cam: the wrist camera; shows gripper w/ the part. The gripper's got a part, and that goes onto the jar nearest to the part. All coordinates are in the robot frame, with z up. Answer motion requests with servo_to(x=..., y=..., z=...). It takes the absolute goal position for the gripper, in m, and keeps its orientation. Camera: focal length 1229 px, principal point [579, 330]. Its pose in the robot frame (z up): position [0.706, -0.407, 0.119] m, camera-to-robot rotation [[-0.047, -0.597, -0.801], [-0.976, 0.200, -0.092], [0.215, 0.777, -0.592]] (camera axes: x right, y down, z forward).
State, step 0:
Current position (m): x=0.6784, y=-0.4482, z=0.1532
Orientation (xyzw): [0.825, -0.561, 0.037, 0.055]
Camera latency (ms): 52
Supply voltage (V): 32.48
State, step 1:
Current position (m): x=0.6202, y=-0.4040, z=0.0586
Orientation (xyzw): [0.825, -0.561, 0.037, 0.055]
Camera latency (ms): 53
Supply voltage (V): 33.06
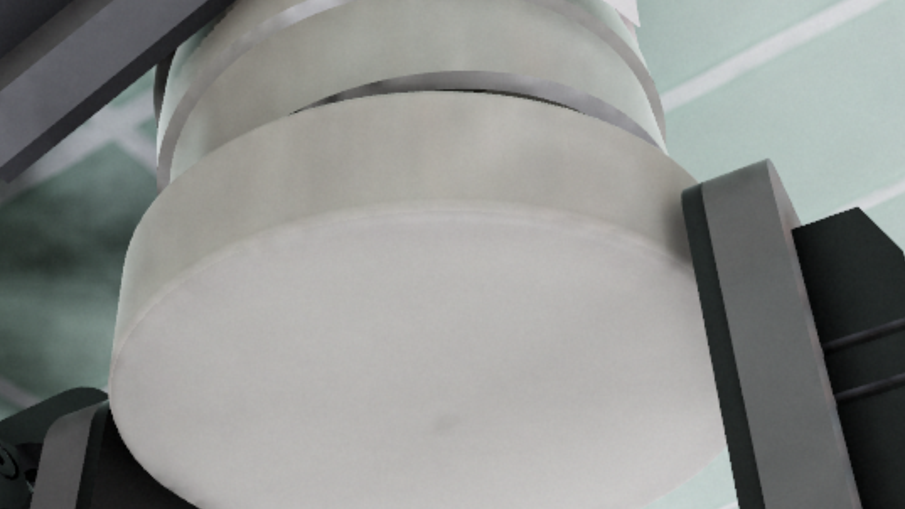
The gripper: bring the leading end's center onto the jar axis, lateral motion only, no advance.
servo_to(x=0.6208, y=-0.4046, z=0.0586)
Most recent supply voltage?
33.06 V
